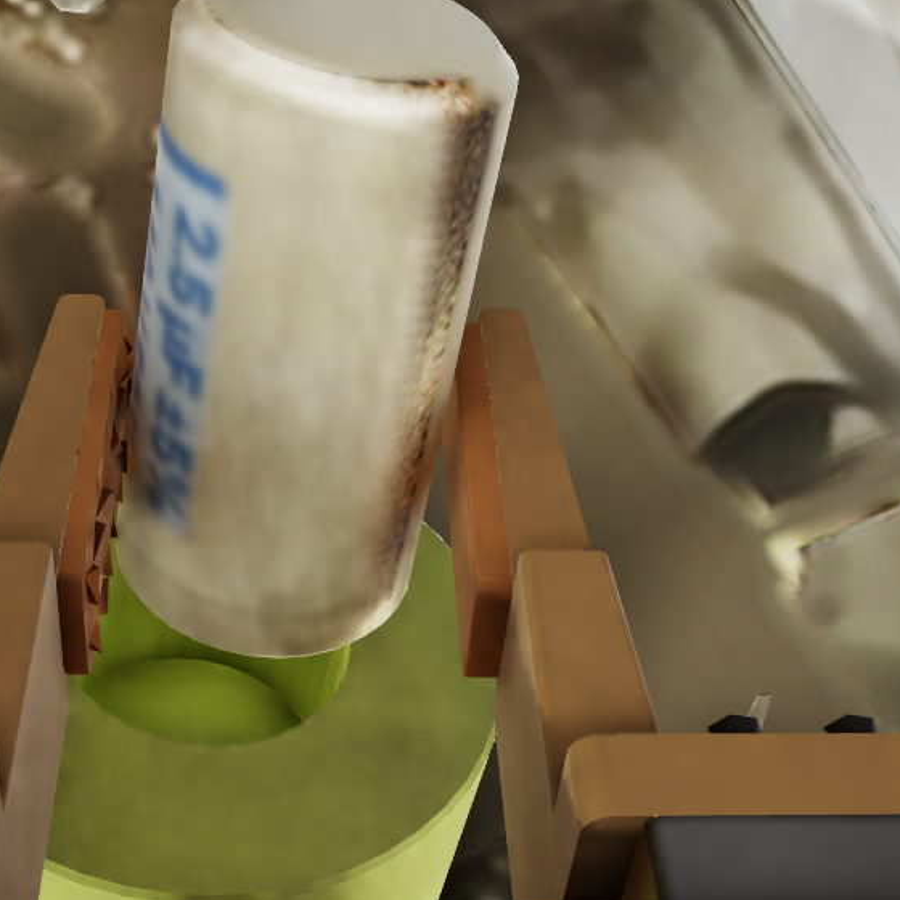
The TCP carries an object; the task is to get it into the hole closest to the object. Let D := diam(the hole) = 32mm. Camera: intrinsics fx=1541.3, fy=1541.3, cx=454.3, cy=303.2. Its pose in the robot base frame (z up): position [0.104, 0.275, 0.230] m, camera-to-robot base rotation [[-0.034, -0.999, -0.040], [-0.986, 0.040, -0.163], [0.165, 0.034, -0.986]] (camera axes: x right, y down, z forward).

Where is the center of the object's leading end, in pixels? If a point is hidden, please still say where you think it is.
[263, 557]
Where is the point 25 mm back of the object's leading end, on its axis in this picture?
[301, 355]
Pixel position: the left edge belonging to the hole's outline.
[61, 603]
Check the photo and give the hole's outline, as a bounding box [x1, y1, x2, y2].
[59, 527, 350, 744]
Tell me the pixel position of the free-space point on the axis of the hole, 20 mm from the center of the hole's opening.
[231, 494]
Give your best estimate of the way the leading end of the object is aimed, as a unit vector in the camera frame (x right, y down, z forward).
[-0.21, 0.84, 0.50]
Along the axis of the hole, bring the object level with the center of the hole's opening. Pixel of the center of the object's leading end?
[239, 672]
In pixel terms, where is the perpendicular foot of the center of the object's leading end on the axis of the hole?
[228, 513]
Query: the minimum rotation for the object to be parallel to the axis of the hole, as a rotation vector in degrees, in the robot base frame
[-1, -3, 0]
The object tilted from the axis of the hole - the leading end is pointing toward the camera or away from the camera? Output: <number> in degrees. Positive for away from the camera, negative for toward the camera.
-3
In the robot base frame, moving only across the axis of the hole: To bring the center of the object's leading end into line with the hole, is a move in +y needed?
yes
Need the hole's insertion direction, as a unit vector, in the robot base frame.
[-0.82, 0.15, -0.55]
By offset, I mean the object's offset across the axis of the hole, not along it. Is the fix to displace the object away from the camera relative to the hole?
Yes
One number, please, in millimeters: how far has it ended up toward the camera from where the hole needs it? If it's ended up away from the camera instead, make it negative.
+5.6 mm
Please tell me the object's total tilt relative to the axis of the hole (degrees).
3
